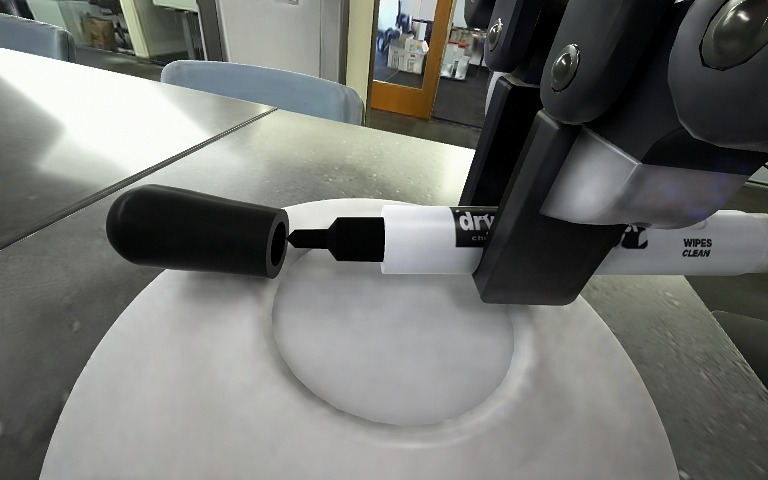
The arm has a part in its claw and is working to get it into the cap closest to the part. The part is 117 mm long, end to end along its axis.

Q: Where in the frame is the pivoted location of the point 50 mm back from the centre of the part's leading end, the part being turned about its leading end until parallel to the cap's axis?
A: (513,272)
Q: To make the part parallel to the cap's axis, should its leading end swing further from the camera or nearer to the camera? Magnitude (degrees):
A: further, 4°
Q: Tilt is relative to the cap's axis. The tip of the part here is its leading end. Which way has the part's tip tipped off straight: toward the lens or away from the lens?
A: Toward the lens, by 4°.
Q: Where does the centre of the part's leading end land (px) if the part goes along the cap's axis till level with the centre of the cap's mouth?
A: (271,236)
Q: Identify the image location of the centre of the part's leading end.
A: (285,238)
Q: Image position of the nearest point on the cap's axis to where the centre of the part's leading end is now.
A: (291,245)
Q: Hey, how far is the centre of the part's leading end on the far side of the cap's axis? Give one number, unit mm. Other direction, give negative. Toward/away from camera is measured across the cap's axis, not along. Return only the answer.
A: -6
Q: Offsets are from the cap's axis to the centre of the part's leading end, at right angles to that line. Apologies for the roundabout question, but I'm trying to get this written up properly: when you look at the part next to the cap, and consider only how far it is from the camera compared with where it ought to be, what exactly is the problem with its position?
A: It's too close to the camera
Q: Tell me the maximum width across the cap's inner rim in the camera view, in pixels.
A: 45 px
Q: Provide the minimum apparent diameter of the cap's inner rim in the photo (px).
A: 13 px
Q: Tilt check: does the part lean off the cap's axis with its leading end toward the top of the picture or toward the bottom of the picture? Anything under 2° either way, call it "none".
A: down
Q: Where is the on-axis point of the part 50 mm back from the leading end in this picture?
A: (508,240)
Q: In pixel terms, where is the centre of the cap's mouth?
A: (278,243)
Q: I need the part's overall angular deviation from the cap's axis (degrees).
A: 9°
